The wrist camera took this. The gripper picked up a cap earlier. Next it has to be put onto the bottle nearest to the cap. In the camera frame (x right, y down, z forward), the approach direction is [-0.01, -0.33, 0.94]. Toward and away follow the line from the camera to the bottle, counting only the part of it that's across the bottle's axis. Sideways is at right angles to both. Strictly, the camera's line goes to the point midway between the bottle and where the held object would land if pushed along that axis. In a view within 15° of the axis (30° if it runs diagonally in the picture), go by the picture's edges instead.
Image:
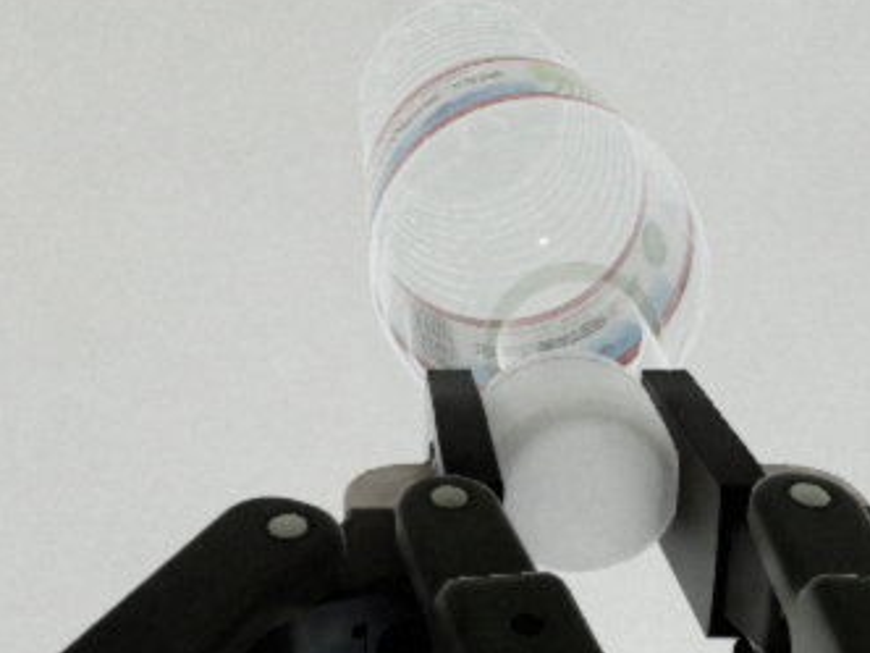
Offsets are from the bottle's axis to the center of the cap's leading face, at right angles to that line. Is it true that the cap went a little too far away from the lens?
Yes

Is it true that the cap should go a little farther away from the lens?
No
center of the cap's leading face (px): (560, 437)
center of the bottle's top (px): (573, 349)
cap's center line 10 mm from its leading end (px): (573, 472)
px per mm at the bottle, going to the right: 6.2
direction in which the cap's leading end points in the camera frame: [0.00, -0.29, 0.96]
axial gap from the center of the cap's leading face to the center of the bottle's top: 18.6 mm
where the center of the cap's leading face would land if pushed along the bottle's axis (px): (538, 377)
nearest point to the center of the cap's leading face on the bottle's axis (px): (598, 407)
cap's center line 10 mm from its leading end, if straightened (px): (574, 475)
